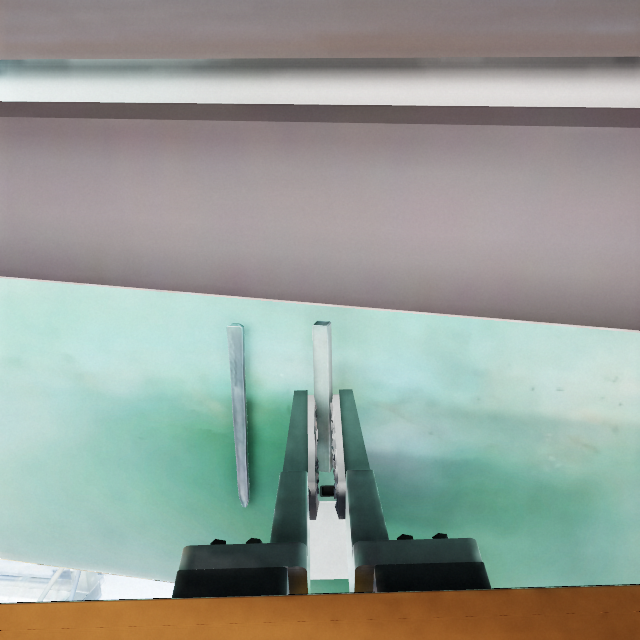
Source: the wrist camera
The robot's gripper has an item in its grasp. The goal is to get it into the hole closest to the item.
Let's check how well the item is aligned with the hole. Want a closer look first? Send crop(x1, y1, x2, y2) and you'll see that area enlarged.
crop(270, 380, 420, 530)
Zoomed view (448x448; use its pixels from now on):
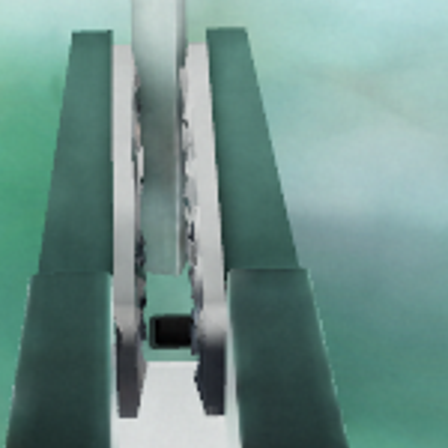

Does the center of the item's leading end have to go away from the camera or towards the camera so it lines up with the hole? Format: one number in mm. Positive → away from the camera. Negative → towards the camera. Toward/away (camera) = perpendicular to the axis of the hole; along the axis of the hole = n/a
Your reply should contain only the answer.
0

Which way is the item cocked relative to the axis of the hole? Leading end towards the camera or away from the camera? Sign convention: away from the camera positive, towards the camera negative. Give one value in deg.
3

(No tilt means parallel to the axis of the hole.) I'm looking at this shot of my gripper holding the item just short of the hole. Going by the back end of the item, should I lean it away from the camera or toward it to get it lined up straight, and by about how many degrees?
Away from the camera, 3°

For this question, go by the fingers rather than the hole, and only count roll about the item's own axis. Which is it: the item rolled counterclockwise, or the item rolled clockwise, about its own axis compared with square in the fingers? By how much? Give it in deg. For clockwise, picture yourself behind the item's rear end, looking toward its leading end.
Unclear from this view: probably between 28 deg clockwise and 0 deg. I'd look again from closer, or from another side.

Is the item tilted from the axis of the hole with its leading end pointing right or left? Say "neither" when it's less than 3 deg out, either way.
neither

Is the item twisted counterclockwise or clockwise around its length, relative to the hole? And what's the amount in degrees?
Unclear from this view: somewhere between 25 deg clockwise and 4 deg counterclockwise. I'd look again from closer, or from another side.

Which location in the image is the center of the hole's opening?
(179, 331)

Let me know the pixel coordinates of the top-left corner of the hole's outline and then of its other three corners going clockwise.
(155, 318), (204, 317), (205, 345), (155, 346)

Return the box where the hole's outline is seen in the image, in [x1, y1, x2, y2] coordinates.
[155, 317, 205, 346]

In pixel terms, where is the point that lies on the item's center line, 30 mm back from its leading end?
(159, 21)

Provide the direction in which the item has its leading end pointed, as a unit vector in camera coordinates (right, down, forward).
[0.02, 0.95, 0.30]

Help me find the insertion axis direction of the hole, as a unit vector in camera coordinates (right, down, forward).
[0.03, 0.97, 0.25]

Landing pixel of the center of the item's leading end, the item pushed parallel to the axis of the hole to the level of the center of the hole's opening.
(166, 333)
